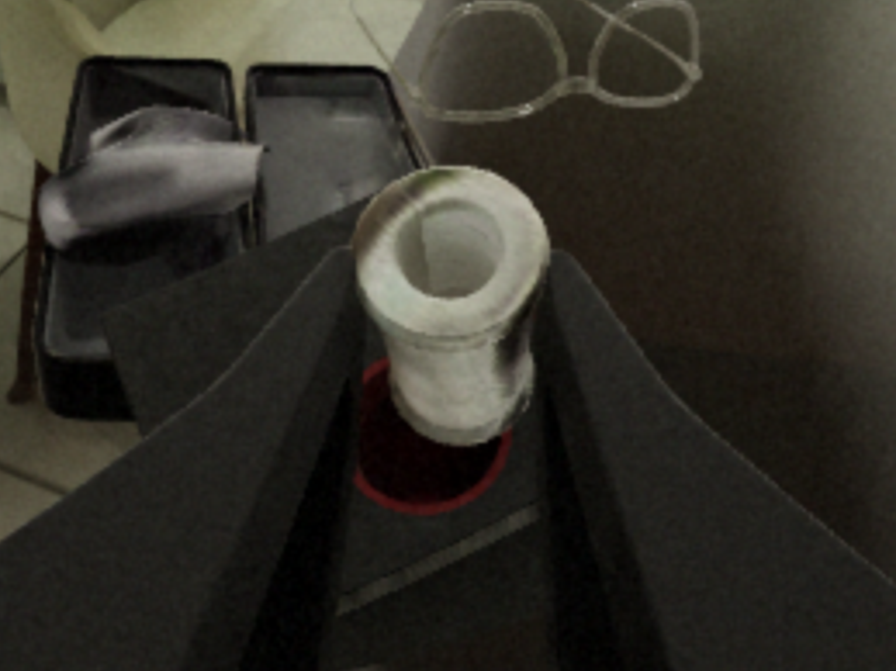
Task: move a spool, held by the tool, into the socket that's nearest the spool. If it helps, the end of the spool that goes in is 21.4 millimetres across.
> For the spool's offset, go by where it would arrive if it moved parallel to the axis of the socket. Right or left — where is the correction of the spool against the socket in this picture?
Left
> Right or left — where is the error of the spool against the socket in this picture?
Right
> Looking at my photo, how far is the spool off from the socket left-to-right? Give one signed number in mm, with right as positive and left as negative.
+8 mm
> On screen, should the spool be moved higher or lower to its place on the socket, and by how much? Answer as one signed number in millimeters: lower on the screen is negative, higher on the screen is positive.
-3 mm
